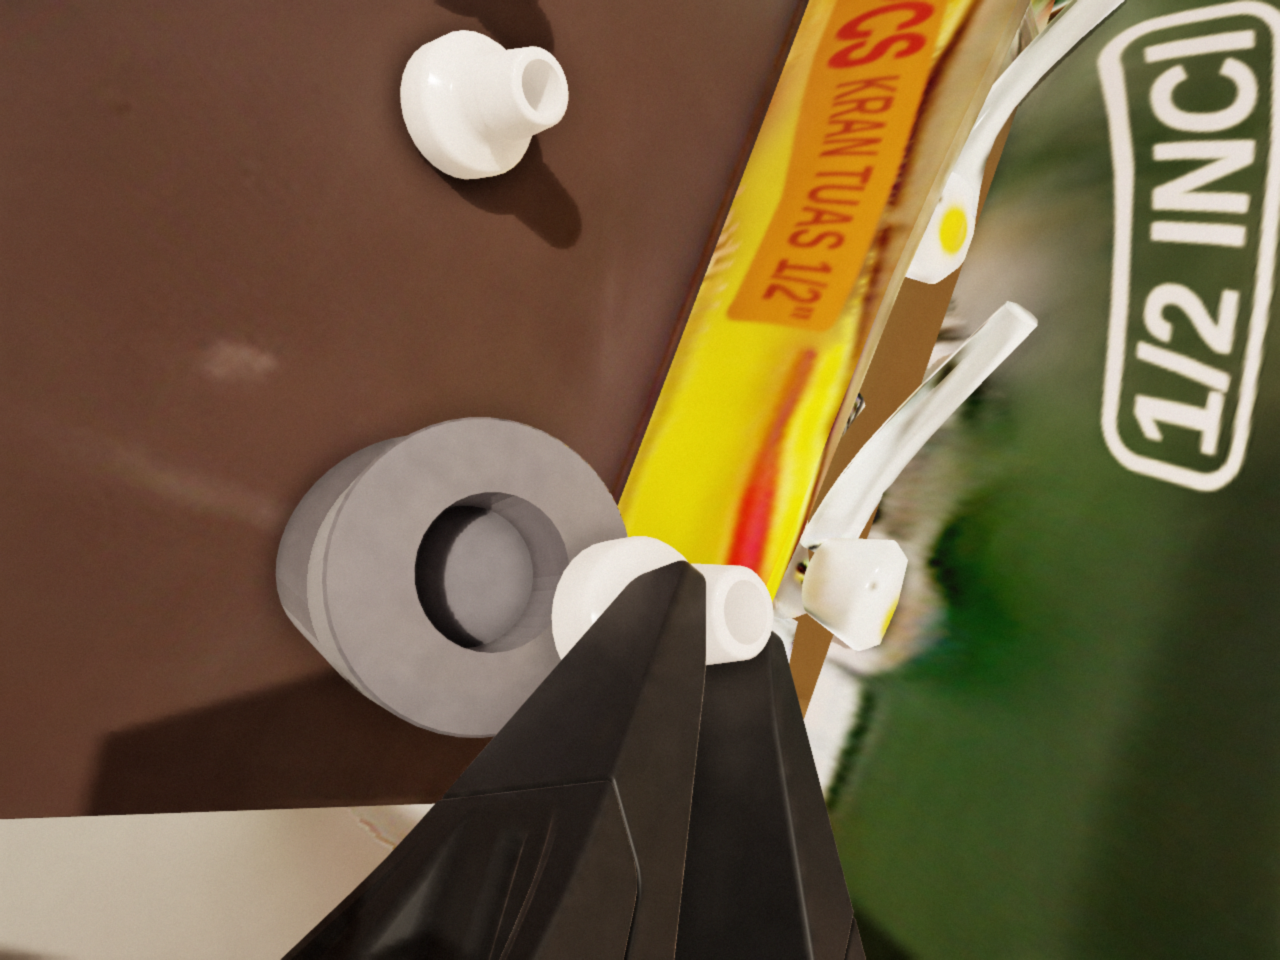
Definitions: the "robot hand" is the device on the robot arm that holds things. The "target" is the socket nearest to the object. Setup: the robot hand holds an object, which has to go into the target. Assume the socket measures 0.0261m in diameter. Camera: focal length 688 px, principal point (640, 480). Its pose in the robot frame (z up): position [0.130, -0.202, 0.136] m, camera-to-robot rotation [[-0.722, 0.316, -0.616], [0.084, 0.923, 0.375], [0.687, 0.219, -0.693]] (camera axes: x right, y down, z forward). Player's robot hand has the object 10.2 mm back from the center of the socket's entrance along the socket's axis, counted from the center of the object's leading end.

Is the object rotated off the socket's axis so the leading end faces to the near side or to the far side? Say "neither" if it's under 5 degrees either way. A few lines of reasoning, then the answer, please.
If it were straight, the object would be seen about 28° from end-on
It's seen about 38° from end-on
Its rear end leans 38 - 28 = 10° to the far side, so its leading end points to the near side
Answer: Near side
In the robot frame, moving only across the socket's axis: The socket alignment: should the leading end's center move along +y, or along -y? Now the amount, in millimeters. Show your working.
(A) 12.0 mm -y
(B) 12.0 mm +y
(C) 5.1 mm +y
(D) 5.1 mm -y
Move toward the bottom of the picture ≈ -8.6 mm, along [0.37, 0.86, 0.36]
Move to the far side ≈ -16.0 mm, along [-0.92, 0.29, 0.25]
y: -8.6 × 0.86 + -16.0 × 0.29 = -12.0 mm
Answer: A
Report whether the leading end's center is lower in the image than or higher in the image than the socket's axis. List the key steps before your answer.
Leading end at (613, 617), socket at (496, 570)
Gap along the axis ≈ 10.2 mm
Pushed straight in, it lands at (586, 617)
Its miss has a component of 51.5 px toward the bottom of the picture
Scale that way ≈ 5.99 px/mm
Offset = 51.5 / 5.99 = 8.6 mm
Answer: Lower
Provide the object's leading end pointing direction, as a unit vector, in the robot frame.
[0.05, 0.39, -0.92]
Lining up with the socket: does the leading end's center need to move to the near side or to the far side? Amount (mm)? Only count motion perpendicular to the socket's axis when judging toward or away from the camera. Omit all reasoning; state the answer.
Near side, 16.0 mm
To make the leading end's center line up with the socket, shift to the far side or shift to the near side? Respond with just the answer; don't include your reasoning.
Near side
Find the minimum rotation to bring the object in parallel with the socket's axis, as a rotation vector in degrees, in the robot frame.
[3, 9, 4]
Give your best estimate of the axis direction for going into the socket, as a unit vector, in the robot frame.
[-0.11, 0.43, -0.90]
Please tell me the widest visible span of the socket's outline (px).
161 px
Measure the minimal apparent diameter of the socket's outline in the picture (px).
153 px
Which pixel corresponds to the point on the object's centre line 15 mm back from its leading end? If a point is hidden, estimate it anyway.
(677, 614)
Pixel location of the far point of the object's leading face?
(670, 612)
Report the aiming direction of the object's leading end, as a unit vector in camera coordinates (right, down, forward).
[-0.64, 0.17, 0.75]
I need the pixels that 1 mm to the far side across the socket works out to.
5.9
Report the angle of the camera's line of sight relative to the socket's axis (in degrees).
19 degrees
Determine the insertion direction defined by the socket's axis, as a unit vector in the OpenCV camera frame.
[-0.50, 0.16, 0.85]
